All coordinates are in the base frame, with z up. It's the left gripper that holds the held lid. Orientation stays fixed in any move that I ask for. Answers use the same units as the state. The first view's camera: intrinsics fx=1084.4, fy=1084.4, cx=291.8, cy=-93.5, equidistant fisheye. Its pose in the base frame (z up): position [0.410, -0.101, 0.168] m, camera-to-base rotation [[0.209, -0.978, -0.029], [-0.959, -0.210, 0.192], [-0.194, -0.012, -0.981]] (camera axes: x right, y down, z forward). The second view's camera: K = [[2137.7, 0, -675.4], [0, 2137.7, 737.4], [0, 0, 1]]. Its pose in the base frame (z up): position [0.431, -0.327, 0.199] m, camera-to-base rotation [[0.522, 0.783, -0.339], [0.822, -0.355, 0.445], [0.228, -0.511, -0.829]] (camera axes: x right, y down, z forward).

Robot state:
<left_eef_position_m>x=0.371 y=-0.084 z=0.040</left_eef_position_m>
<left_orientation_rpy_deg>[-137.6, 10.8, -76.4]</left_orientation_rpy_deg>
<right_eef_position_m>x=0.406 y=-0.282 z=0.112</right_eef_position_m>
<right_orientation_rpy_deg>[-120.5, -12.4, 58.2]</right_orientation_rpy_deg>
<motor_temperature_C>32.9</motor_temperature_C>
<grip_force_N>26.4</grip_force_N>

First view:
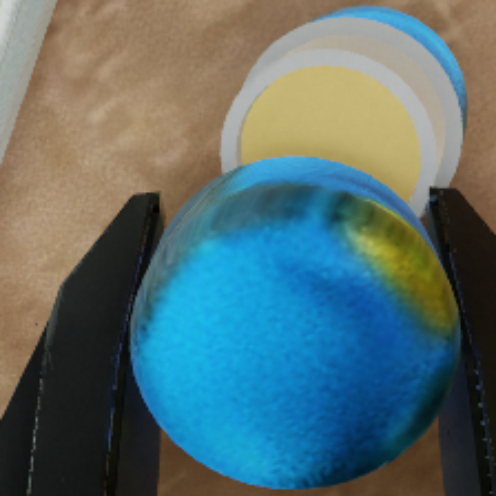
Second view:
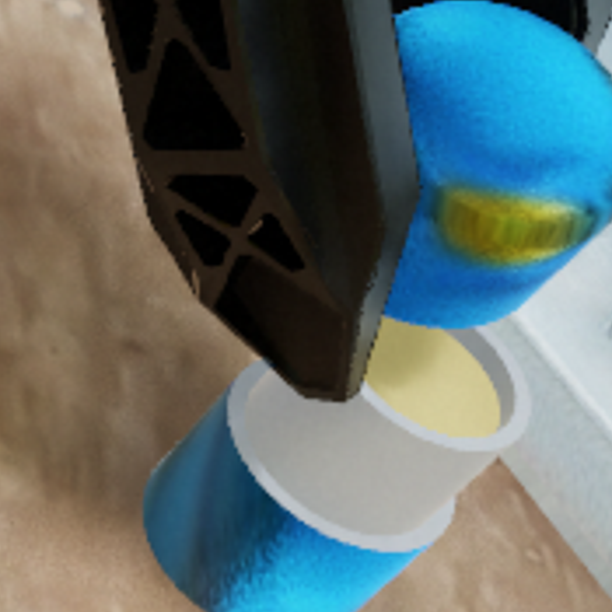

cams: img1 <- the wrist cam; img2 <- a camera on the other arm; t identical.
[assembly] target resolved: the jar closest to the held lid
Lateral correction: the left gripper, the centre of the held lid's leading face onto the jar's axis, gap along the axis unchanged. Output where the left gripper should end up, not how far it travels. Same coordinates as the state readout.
x=0.385 y=-0.083 z=0.040
